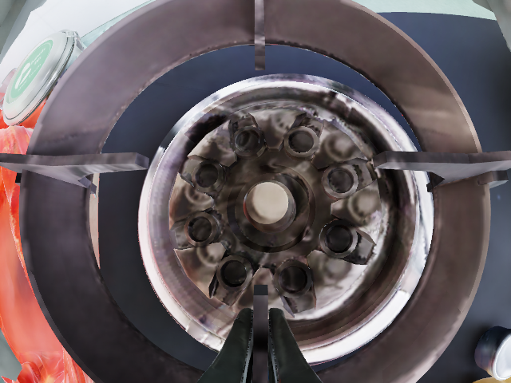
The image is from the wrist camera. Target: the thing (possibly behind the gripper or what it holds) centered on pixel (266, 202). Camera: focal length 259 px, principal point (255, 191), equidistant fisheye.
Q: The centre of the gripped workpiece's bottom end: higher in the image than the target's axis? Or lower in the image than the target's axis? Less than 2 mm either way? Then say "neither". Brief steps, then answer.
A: Bottom at (261, 190), target at (266, 202)
Gap along the axis ≈ 19.0 mm
Pushed straight on, it lands at (266, 197)
Its miss has a component of 5.1 px up in the image
Scale that way ≈ 1.61 px/mm
Offset = 5.1 / 1.61 = 3.2 mm
So: Higher
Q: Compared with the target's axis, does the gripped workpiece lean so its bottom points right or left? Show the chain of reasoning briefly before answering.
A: Bottom at (261, 190)
50 mm back along its center line: (260, 152)
If it were straight, that would be at (237, 155)
The difference has a component of 22.6 px right
At about 2.75 px/mm, that's 22.6 / 2.75 = 8.2 mm
Its back end leans asin(8.2 / 50) = 9° that way, so its bottom points left
So: Left
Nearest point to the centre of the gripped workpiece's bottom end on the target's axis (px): (261, 195)
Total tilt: 9 degrees
